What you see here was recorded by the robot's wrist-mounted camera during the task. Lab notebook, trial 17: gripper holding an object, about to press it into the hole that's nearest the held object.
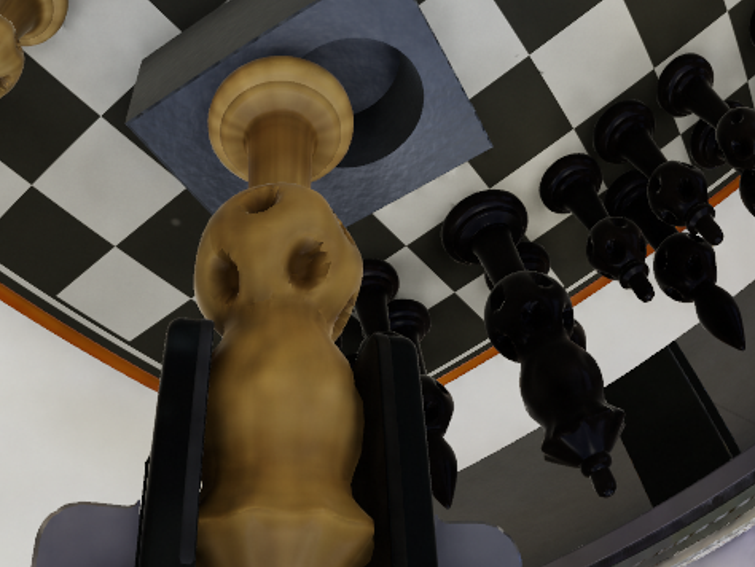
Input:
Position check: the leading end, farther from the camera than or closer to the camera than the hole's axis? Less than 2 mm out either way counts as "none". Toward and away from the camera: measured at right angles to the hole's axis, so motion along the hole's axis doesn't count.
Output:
Closer
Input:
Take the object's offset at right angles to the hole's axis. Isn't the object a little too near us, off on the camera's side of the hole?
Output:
Yes
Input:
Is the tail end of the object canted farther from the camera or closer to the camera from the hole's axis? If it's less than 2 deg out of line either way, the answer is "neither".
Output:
neither
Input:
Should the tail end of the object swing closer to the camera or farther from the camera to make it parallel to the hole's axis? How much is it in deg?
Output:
1 deg farther
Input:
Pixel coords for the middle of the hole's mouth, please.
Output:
[351, 106]
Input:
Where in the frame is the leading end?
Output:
[280, 118]
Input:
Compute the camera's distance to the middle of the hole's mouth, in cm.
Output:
15.9 cm
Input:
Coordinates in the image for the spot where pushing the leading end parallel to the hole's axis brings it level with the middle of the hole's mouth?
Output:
[279, 108]
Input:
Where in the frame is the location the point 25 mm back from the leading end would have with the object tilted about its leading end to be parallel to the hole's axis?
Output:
[289, 179]
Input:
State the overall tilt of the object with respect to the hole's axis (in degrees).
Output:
4
